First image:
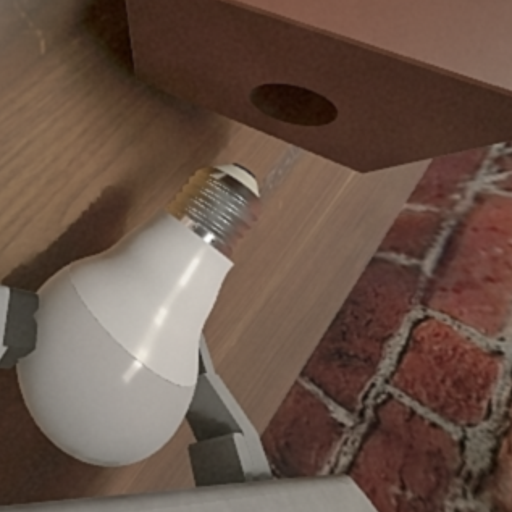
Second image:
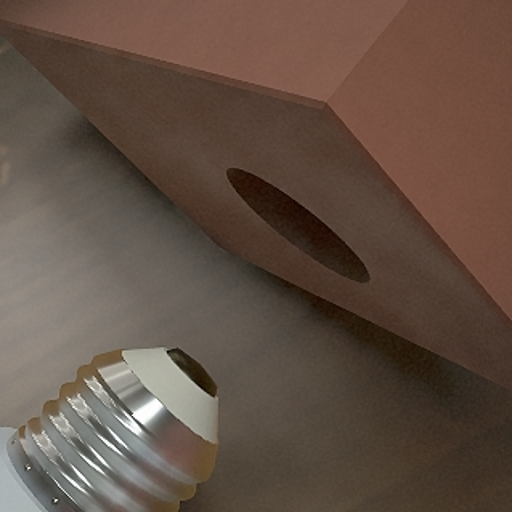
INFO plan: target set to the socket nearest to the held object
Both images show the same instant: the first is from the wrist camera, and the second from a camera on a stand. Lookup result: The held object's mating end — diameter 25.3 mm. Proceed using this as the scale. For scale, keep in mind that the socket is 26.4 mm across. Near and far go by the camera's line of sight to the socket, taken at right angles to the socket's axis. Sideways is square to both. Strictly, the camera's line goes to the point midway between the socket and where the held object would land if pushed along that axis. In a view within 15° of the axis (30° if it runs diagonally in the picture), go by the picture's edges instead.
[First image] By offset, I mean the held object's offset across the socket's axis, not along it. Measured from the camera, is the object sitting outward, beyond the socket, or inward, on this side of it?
Outward
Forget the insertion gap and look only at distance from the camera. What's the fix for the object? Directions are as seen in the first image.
Move it toward the camera.
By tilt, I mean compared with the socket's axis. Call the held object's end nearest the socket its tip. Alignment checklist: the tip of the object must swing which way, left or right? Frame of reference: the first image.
left
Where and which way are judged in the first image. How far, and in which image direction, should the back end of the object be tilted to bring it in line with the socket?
11° to the right
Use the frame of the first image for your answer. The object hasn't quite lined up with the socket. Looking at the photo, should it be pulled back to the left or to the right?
It should be pulled back to the right.
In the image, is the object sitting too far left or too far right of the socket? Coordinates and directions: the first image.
Left
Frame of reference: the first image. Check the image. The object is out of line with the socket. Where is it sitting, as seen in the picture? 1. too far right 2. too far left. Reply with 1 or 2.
2
